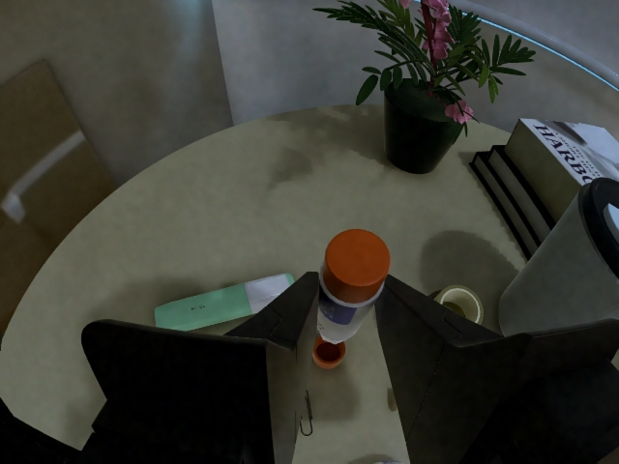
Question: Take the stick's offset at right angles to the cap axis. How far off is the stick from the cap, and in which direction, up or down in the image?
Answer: 3.3 mm down
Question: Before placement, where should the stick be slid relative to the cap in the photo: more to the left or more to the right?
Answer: It should be slid more to the right.
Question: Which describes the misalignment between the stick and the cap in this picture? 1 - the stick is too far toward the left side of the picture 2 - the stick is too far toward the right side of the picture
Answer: 1
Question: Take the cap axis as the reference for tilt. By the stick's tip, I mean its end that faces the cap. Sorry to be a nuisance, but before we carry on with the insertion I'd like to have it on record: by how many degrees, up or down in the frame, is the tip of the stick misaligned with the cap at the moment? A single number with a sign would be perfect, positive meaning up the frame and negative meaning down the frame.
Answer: +4°
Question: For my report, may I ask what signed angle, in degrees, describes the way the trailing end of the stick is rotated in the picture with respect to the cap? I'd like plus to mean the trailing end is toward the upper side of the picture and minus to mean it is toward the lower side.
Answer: -4°
